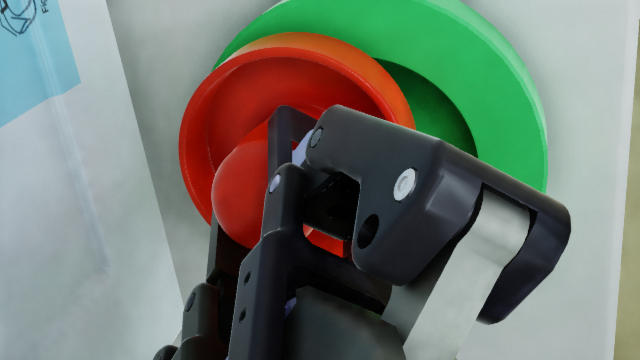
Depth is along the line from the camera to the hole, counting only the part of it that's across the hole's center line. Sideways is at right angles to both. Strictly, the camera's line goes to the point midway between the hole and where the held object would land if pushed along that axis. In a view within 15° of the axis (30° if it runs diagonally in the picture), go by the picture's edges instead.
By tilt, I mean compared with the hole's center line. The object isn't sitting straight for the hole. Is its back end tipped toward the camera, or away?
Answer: Toward
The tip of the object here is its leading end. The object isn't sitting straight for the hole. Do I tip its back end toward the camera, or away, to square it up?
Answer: Away
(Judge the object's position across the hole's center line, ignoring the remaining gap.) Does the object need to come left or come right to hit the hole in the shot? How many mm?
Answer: Right, 20 mm
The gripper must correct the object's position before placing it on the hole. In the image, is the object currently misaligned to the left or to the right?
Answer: To the left
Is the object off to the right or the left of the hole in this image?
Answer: The left
